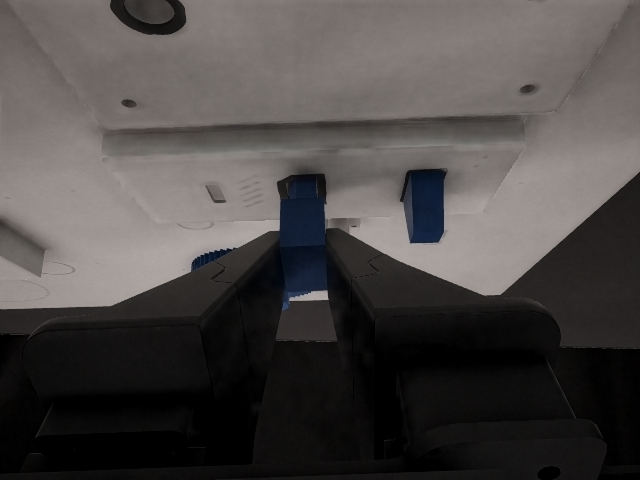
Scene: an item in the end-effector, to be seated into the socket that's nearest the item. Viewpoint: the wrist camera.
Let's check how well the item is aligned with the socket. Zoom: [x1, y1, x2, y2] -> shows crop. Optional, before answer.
[200, 110, 400, 310]
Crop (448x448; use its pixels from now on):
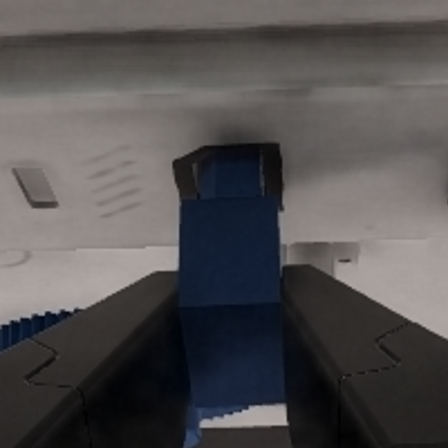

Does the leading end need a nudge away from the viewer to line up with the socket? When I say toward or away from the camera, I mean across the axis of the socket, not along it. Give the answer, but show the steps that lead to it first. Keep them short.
Leading end at (234, 193), socket at (229, 181)
Gap along the axis ≈ 4.8 mm
Pushed straight in, it lands at (233, 160)
Its miss has a component of 20.8 px toward the viewer
Scale that way ≈ 3.08 px/mm
Offset = 20.8 / 3.08 = 6.8 mm
=> yes

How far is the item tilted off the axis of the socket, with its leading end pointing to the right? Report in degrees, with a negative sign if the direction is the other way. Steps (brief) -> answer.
Leading end at (234, 193)
20 mm back along its center line: (235, 312)
If it were straight, that would be at (236, 336)
The difference has a component of 0.9 px to the left
At about 7.95 px/mm, that's 0.9 / 7.95 = 0.1 mm
Its tail end leans asin(0.1 / 20) = 0° that way
=> 0

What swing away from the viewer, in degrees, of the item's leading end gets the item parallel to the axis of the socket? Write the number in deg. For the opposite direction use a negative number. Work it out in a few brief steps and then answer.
If it were straight, the item would be seen about 66° from end-on
It's seen about 47° from end-on
Its tail end leans 66 - 47 = 19° toward the viewer, so its leading end points away from the viewer
=> -19

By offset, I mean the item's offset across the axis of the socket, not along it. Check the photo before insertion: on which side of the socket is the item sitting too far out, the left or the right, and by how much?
The right, 0.6 mm
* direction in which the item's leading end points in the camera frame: [-0.02, -0.78, 0.62]
